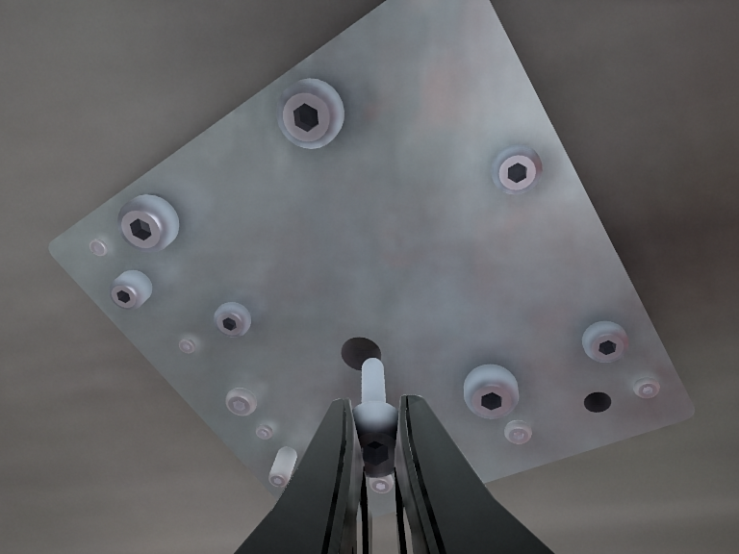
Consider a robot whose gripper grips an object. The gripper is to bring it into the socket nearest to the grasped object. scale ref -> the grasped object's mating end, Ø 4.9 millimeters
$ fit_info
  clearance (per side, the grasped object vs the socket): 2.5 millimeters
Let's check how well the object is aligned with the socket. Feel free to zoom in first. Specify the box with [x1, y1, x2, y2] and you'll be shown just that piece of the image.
[230, 300, 480, 550]
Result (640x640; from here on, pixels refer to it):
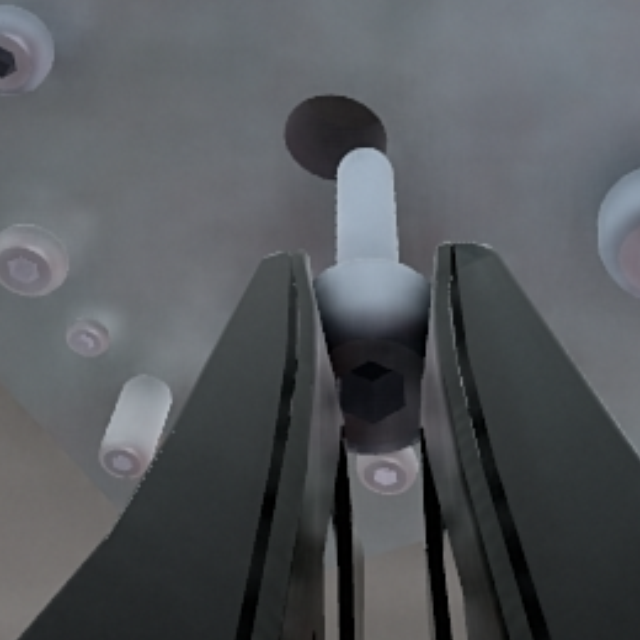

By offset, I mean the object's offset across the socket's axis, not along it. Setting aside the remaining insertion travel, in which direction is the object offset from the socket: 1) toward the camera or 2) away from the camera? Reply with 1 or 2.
1

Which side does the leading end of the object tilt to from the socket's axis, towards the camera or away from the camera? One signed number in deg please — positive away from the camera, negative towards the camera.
11

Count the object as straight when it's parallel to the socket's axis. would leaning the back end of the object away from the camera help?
yes

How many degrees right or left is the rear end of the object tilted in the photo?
7° right.

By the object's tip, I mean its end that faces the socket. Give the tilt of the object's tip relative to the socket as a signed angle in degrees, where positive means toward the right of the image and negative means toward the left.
-7°
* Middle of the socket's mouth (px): (335, 138)
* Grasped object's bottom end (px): (364, 169)
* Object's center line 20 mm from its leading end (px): (368, 296)
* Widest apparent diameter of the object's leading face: 56 px
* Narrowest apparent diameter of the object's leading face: 50 px
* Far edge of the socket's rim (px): (325, 179)
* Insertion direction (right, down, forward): [0.15, -0.46, 0.88]
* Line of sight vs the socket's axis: 37°
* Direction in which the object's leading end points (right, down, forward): [-0.01, -0.32, 0.95]
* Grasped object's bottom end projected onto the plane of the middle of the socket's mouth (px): (377, 115)
